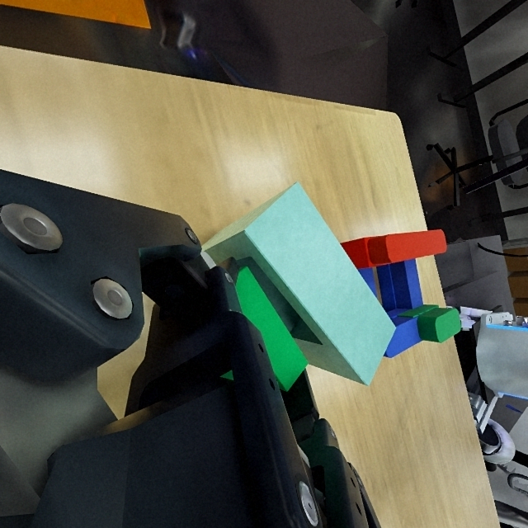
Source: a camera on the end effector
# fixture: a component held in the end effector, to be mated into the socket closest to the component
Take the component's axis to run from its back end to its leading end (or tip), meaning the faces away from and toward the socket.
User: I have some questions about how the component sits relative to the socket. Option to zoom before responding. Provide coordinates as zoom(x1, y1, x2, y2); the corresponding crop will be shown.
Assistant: zoom(190, 210, 400, 420)
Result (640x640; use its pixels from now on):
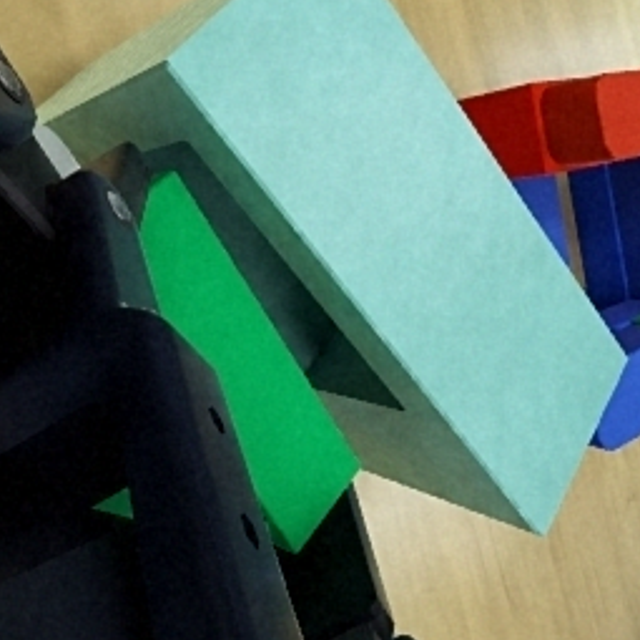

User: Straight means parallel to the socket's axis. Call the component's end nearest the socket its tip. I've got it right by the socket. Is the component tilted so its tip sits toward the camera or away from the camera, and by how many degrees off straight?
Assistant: Tip away from the camera, 6°

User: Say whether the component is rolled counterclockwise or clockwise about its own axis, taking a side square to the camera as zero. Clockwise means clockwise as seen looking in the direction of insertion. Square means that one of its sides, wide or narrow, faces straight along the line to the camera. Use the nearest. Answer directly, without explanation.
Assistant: Clockwise
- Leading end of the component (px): (223, 322)
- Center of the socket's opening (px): (250, 282)
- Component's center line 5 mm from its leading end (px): (204, 340)
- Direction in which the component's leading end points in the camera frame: [0.66, -0.53, 0.53]
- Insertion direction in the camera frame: [0.61, -0.65, 0.45]
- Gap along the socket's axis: 10.3 mm
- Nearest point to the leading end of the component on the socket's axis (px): (218, 322)
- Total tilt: 9°
